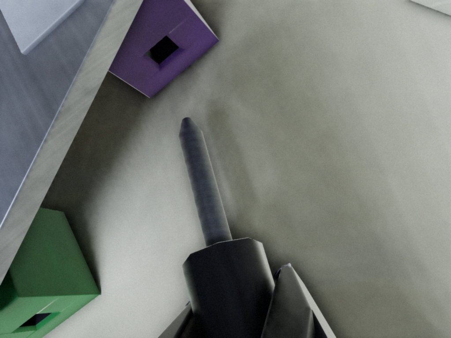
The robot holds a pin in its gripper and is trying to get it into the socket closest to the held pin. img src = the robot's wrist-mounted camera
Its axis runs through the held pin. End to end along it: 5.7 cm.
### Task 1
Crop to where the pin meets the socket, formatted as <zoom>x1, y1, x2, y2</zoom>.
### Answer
<zoom>70, 0, 330, 260</zoom>
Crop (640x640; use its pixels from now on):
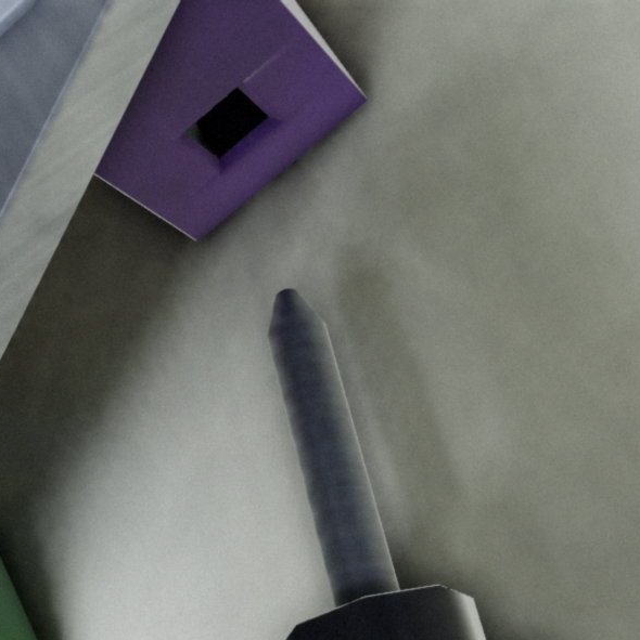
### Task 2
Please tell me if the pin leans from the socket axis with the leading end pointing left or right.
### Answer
Right
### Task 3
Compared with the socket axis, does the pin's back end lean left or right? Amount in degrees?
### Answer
Left, 14°
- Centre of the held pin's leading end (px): (286, 292)
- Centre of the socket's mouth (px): (230, 128)
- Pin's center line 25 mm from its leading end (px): (359, 567)
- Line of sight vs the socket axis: 51°
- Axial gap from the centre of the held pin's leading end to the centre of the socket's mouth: 17.9 mm
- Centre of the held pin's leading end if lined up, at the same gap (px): (322, 272)
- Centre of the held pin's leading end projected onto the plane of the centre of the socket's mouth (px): (195, 146)
